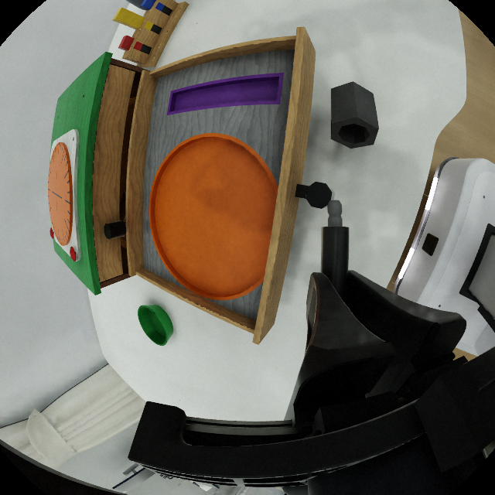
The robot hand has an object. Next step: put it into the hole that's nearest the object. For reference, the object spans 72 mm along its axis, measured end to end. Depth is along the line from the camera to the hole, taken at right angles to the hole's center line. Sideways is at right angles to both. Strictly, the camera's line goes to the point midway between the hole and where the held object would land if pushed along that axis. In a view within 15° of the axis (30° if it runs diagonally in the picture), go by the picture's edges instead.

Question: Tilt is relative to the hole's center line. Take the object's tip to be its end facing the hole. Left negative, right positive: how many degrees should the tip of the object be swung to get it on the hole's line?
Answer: 6.0°

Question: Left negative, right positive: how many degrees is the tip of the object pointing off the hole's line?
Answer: -6.0°

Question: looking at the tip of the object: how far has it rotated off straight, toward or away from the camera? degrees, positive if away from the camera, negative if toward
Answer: -12.9°

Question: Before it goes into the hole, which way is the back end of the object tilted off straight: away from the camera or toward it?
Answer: The back end is tilted 12.9° away from the camera.

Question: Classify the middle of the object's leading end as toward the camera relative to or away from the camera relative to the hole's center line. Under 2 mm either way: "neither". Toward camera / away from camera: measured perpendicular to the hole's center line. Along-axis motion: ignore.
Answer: away

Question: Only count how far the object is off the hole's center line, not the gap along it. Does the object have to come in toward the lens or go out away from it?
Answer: in

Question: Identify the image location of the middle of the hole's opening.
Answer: (354, 134)

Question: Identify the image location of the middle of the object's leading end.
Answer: (334, 200)

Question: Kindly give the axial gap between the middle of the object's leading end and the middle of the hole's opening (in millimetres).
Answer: 43 mm

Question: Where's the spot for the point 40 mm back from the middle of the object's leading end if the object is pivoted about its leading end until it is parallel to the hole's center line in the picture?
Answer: (325, 276)

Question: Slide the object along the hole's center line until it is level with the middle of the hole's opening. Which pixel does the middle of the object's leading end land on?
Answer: (337, 137)
